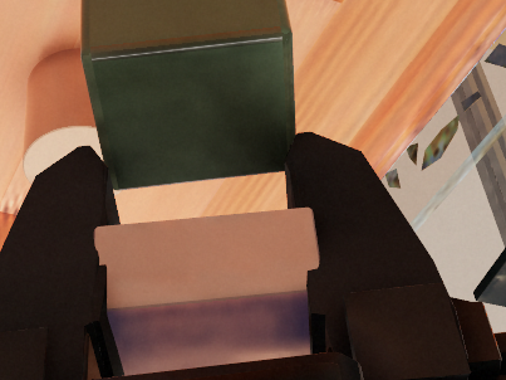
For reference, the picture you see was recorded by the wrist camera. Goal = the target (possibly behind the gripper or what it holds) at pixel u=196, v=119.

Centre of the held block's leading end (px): [210, 278]
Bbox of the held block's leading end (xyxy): [92, 202, 311, 345]
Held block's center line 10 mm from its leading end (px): [214, 335]
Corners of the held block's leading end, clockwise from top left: [92, 222], [311, 202], [310, 326], [120, 345]
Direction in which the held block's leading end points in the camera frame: [-0.10, -0.71, 0.69]
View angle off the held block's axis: 53°
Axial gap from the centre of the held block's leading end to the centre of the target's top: 18.8 mm
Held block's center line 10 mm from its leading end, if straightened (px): [216, 336]
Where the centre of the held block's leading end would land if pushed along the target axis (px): [200, 183]
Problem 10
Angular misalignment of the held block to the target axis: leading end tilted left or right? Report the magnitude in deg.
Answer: Right, 1°
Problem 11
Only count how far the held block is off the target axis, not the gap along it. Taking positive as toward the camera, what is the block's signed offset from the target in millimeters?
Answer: -14.2 mm
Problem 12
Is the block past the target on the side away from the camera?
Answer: Yes
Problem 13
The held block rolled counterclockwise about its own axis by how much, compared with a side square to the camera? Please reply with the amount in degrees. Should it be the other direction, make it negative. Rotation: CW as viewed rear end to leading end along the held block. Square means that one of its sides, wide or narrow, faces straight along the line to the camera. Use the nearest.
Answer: +1
